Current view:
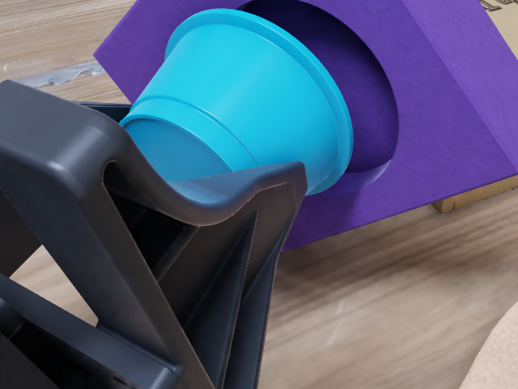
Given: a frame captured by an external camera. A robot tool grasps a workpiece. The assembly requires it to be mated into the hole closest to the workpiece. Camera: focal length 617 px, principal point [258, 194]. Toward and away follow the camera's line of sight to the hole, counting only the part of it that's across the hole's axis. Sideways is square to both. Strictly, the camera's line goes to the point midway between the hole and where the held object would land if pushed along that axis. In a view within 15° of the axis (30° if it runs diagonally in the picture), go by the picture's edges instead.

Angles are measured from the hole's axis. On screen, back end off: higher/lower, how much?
Lower, 4.3°
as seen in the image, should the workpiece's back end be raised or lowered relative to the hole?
it should be raised.
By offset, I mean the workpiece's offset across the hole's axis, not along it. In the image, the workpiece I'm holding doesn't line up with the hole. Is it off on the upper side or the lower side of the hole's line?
upper
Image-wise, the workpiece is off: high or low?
High
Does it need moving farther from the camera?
No.
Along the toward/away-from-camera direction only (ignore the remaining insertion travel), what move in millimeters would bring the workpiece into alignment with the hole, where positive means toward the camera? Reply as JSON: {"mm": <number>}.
{"mm": 7}
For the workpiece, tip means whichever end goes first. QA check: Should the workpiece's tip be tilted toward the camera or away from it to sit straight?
The tip should be tilted 4.1° away from the camera.
